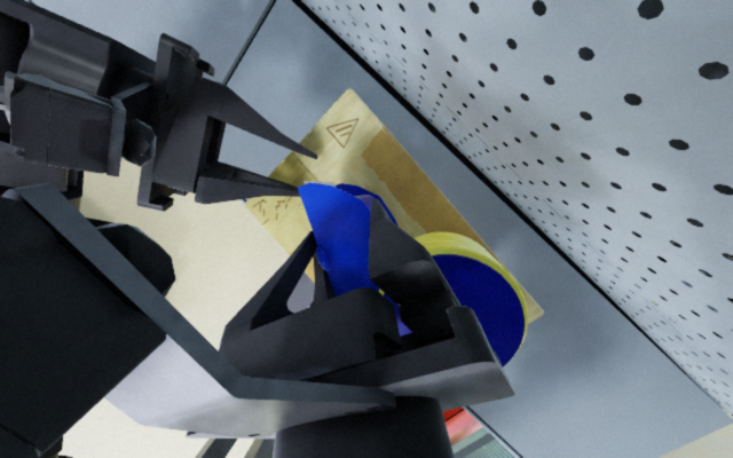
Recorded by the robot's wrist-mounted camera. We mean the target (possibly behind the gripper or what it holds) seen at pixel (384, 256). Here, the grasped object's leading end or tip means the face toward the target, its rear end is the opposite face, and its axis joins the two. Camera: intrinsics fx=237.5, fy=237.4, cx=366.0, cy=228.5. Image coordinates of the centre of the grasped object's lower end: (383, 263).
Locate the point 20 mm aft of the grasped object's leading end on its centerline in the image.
(380, 271)
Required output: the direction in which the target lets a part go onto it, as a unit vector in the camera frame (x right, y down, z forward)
[0.17, -0.20, 0.97]
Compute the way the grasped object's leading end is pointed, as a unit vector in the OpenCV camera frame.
[0.22, -0.18, 0.96]
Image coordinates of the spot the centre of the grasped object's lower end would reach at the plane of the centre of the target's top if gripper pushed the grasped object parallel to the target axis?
(385, 257)
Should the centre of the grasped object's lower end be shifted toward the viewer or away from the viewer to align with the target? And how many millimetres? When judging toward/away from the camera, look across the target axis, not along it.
0 mm
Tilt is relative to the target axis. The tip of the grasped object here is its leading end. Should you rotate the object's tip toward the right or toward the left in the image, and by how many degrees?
Toward the left, 3.6°
